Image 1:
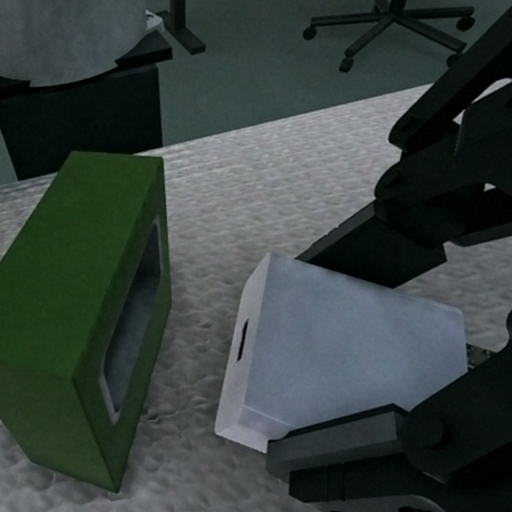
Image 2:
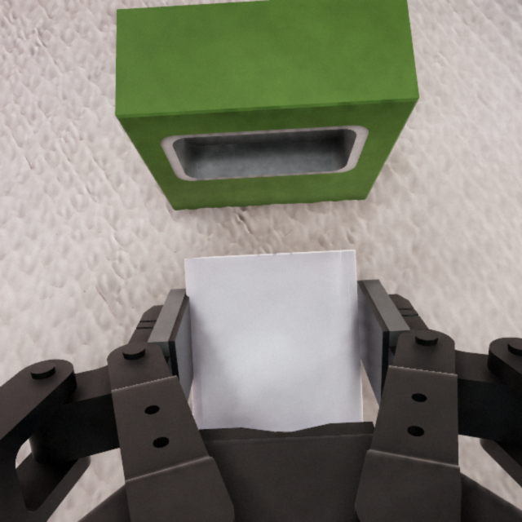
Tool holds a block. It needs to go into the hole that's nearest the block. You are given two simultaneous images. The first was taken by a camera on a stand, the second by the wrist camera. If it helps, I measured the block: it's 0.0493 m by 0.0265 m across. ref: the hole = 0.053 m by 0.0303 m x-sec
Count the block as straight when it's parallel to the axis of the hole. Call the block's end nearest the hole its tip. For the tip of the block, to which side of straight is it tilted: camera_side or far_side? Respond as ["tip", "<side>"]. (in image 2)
["tip", "camera_side"]

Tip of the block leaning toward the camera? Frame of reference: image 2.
Yes

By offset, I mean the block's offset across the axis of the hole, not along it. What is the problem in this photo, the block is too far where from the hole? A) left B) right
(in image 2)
B

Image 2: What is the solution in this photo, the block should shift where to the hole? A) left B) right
A

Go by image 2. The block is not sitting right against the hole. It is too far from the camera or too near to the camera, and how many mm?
Too far from the camera, by 4.1 mm.
